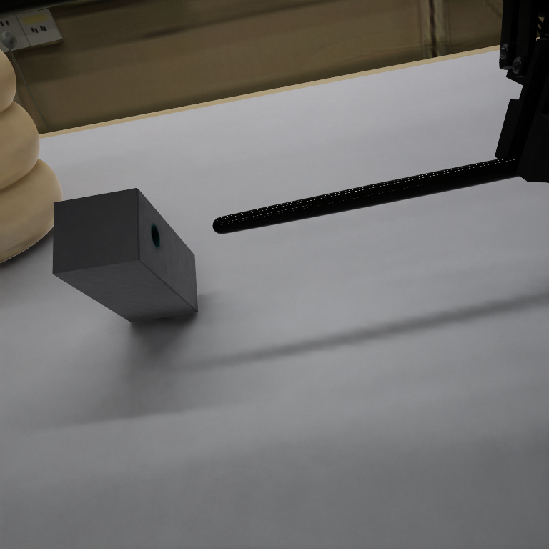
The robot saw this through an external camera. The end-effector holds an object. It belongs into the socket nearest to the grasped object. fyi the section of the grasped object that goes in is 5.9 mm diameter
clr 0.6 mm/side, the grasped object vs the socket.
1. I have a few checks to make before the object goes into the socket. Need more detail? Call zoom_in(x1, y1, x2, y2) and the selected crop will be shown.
zoom_in(90, 170, 290, 370)
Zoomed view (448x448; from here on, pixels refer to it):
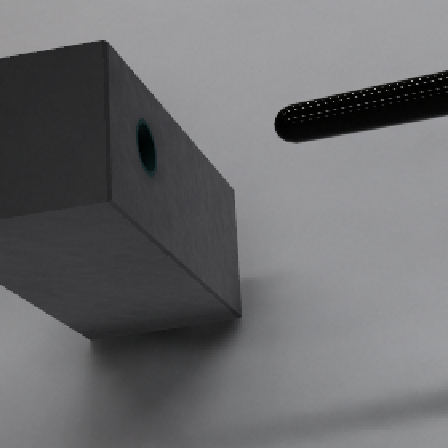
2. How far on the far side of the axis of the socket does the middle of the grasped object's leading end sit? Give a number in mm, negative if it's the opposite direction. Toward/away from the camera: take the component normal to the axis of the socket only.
0.4
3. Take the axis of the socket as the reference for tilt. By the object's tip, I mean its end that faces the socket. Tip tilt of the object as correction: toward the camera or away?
As correction, the tip should be tilted 7° away from the camera.
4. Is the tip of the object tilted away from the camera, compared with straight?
No
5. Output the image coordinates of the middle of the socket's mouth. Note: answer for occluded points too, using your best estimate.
[146, 147]
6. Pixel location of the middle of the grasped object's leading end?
[275, 128]
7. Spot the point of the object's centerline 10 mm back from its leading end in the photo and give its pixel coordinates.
[344, 113]
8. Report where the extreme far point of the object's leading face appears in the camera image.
[276, 127]
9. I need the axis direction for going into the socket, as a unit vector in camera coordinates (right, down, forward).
[-0.98, 0.15, 0.13]
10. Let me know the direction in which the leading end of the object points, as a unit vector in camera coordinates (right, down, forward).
[-0.98, 0.20, 0.02]
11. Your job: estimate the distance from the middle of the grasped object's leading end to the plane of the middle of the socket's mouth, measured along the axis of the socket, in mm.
18.8 mm
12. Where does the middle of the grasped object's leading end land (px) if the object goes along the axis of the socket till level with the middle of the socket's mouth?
[147, 149]
